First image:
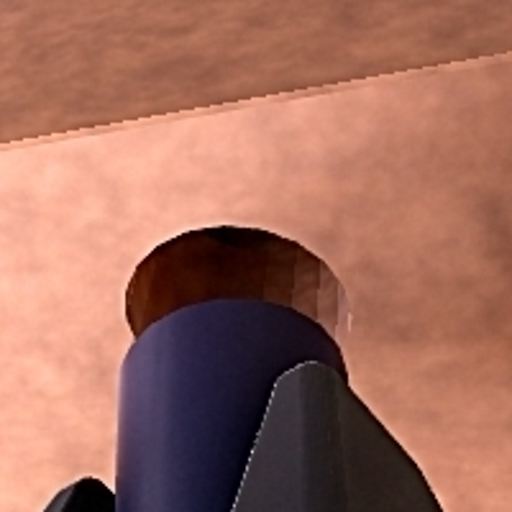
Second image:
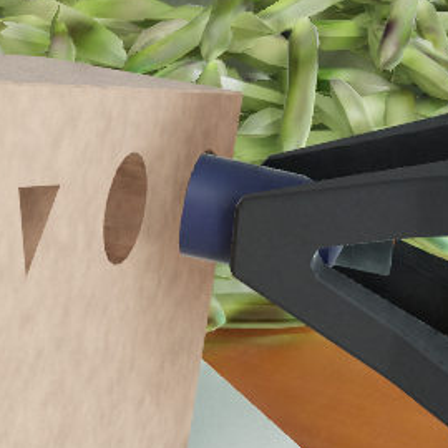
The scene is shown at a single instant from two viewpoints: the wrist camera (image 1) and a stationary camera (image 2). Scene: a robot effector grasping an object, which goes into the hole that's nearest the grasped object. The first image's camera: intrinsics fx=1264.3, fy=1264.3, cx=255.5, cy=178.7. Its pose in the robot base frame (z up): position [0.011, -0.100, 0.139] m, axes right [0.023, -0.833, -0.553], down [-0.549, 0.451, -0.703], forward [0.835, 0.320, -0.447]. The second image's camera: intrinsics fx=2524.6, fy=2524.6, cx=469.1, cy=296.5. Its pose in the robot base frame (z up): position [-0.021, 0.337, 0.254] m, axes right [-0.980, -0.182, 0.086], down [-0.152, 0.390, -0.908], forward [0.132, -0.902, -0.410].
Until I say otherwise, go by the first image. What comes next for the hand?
Swing the object's tail end 8.4° left, pivoting on its leading end. Move the object 3.2 mm away from the camera. Then guide it straight in.
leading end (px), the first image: [232, 384]
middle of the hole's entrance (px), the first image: [237, 315]
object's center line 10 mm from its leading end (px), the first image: [238, 482]
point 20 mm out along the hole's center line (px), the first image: [210, 492]
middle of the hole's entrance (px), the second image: [125, 208]
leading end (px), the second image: [193, 204]
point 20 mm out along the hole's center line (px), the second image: [233, 228]
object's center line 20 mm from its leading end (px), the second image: [304, 228]
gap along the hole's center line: 11.6 mm
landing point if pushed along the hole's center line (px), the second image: [131, 192]
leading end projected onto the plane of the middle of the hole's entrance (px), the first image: [246, 289]
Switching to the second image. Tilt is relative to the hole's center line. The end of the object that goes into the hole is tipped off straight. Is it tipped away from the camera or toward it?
toward
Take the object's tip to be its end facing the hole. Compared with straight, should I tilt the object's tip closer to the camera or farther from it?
Farther from the camera.
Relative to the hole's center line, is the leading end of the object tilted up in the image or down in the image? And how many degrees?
1.4° up
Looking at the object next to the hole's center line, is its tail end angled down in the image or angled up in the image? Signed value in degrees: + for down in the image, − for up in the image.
1.4
